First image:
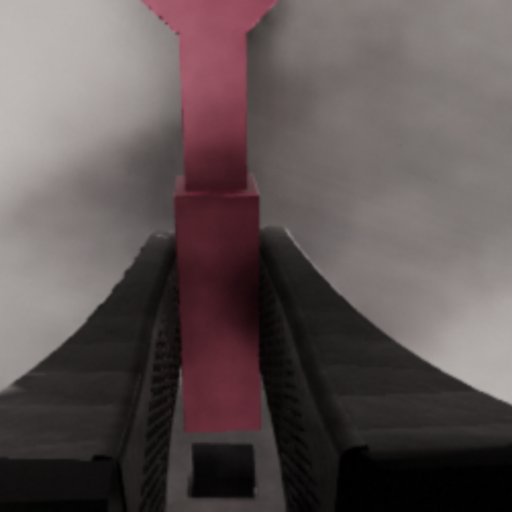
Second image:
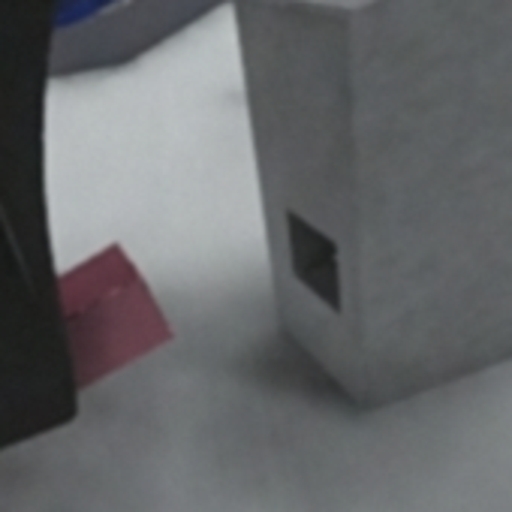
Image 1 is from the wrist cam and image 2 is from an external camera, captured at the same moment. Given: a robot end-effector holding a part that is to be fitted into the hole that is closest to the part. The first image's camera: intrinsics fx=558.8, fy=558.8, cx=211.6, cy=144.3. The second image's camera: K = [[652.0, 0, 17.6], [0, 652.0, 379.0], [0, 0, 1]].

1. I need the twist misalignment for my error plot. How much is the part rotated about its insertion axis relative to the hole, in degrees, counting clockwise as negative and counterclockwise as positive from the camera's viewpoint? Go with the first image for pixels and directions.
3°
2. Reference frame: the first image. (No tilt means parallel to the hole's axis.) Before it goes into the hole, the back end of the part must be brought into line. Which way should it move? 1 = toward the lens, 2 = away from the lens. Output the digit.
1
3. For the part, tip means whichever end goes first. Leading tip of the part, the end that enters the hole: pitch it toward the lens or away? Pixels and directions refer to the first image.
Away
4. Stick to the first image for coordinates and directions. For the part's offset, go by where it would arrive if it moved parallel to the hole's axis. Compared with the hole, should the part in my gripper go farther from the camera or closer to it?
It should go farther from the camera.
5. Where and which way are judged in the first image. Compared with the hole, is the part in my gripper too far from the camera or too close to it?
It's too close to the camera.
